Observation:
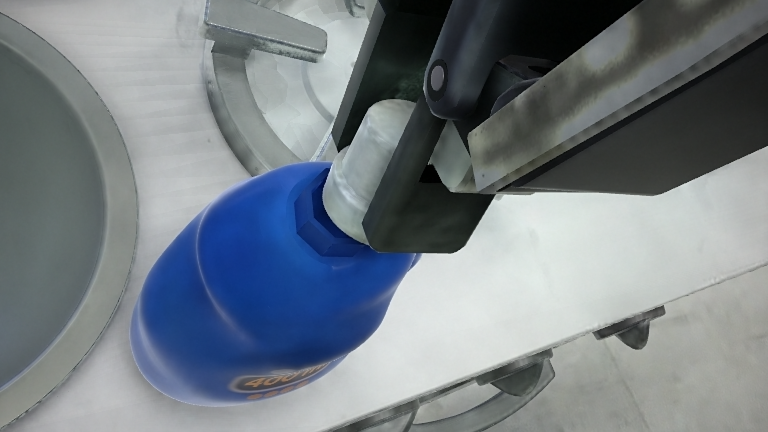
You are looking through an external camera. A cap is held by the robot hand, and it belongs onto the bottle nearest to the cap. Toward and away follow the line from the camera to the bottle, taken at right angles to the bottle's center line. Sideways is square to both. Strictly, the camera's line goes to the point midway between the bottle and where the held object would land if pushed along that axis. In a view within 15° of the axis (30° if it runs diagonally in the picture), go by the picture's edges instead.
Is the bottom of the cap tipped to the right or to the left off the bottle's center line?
right
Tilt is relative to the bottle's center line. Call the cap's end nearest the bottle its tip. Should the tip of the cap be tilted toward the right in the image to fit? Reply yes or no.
no
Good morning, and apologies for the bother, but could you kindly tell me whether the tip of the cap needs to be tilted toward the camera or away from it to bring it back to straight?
Away
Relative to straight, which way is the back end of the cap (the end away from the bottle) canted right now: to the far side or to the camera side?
Far side
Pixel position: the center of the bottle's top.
[345, 206]
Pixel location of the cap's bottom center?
[376, 208]
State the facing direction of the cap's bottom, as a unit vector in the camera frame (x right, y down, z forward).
[-0.31, 0.70, 0.65]
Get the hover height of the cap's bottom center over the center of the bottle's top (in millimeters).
6.3 mm
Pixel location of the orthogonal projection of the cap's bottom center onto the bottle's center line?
[355, 194]
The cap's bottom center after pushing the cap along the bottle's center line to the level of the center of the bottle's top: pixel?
[365, 219]
